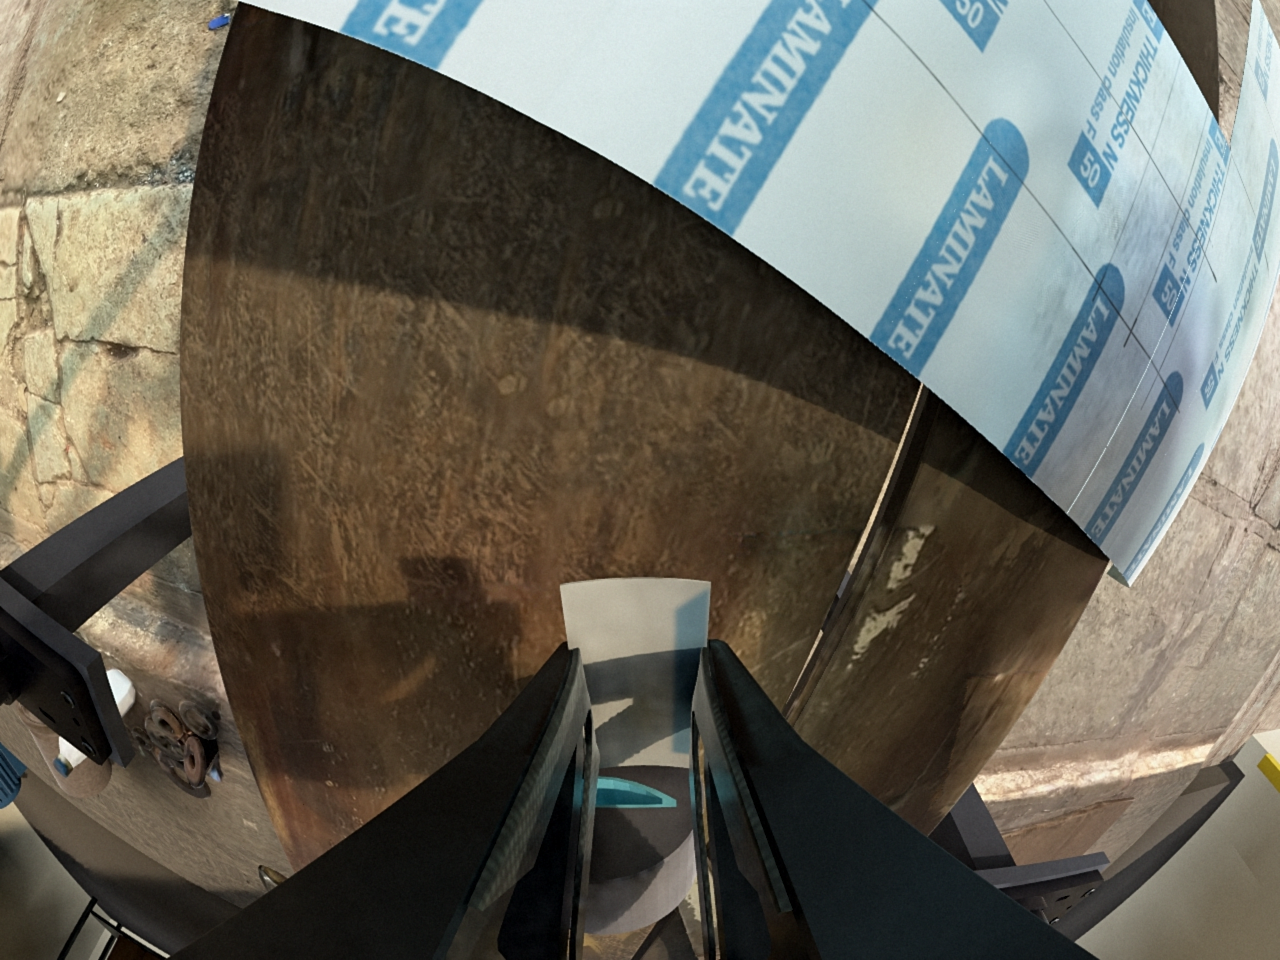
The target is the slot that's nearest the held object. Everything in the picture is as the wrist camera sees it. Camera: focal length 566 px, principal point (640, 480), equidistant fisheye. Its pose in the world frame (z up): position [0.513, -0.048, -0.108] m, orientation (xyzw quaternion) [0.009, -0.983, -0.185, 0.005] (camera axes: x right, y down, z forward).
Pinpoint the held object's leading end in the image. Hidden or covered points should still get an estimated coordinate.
(642, 767)

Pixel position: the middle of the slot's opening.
(595, 791)

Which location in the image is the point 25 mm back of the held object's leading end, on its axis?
(639, 691)

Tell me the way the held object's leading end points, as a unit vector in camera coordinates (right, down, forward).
[0.02, 0.89, 0.46]

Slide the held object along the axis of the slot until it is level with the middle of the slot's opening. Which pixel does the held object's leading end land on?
(643, 780)

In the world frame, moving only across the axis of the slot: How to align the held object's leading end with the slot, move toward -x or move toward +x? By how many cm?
0.99 cm +x

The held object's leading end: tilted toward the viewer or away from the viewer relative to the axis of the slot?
away

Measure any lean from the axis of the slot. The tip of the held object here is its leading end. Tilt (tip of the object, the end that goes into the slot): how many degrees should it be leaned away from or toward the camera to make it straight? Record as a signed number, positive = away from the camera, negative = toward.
-6°

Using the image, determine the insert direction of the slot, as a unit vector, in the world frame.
[-0.05, 1.00, 0.00]

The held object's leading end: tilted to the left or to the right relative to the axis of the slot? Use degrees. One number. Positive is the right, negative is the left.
0

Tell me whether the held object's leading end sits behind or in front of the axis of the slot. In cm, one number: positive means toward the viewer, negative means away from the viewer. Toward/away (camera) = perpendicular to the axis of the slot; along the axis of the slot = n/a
-0.21

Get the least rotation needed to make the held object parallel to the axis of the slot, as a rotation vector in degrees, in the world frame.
[6, 0, 0]
